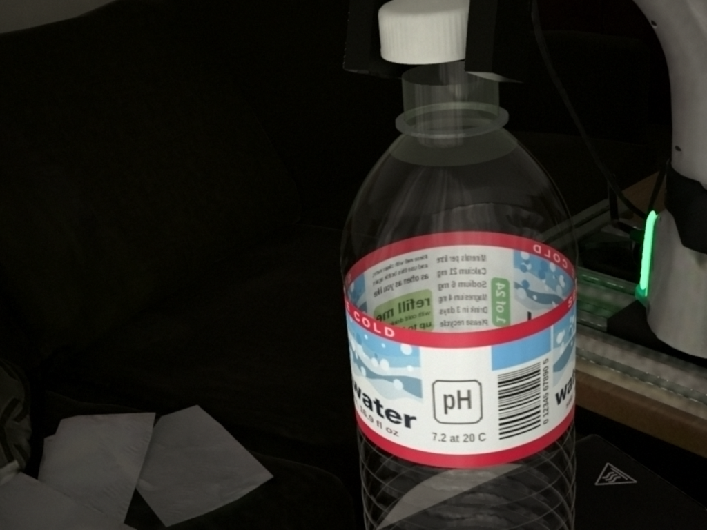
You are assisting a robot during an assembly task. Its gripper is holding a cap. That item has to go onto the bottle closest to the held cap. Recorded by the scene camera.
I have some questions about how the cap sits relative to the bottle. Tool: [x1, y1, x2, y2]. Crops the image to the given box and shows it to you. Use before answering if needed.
[310, 0, 590, 280]
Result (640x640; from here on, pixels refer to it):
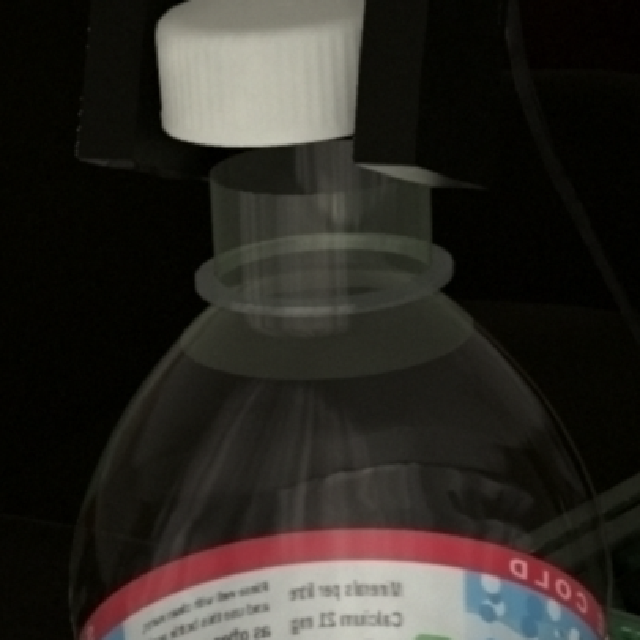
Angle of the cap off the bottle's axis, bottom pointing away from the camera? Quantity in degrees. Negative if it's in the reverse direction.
2
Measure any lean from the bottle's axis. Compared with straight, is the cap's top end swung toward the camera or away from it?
The top end is swung toward the camera.
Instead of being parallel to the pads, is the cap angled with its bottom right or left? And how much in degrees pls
0°
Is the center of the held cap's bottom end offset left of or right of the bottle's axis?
left
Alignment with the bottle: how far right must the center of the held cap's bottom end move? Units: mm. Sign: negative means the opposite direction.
2.7
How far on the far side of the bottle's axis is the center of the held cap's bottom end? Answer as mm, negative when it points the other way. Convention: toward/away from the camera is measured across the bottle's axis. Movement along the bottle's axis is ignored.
-0.4
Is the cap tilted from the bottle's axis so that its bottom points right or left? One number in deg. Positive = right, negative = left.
1
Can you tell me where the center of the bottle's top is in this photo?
(323, 265)
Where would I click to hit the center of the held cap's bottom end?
(290, 110)
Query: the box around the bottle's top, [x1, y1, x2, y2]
[196, 229, 453, 304]
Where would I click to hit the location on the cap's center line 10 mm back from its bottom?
(282, 16)
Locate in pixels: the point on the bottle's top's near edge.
(326, 304)
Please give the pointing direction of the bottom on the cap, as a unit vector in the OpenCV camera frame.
[0.12, 0.89, 0.44]
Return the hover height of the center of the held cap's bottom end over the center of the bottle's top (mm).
17.4
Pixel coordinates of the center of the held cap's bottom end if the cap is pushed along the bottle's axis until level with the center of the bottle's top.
(299, 267)
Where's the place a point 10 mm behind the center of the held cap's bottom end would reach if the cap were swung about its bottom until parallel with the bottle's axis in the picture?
(285, 15)
